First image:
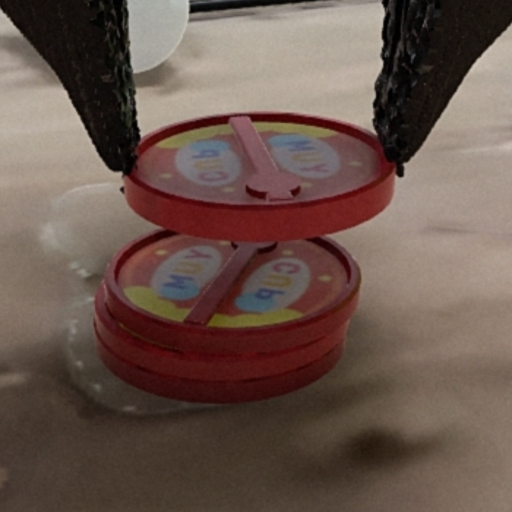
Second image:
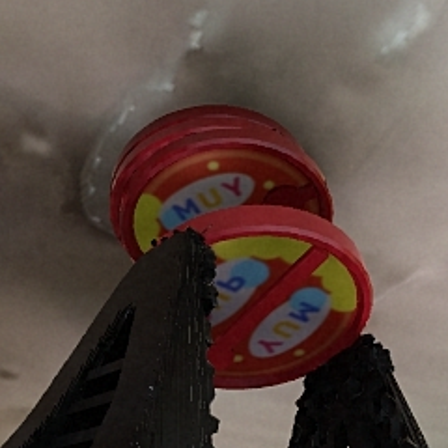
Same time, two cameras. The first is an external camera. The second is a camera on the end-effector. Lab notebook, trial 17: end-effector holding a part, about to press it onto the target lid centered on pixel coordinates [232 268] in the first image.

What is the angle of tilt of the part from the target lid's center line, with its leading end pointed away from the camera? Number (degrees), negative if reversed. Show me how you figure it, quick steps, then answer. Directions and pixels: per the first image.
Leading end at (258, 185)
10 mm back along its center line: (258, 134)
If it were straight, that would be at (258, 134)
The difference has a component of 0.2 px further from the camera
At about 1.9 px/mm, that's 0.2 / 1.9 = 0.1 mm
Its rear end leans asin(0.1 / 10) = 1° that way, so its leading end points nearer to the camera
Final answer: -1
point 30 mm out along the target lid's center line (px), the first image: (231, 119)
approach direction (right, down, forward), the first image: [0.02, 0.86, 0.51]
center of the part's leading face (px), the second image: (249, 295)
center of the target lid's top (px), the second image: (228, 228)
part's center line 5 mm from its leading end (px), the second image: (252, 314)
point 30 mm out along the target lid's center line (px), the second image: (238, 337)
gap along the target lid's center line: 17.2 mm
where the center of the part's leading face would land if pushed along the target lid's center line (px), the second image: (242, 239)
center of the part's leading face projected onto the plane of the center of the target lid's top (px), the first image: (257, 268)
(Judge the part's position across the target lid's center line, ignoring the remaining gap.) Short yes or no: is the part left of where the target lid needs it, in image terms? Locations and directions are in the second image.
No
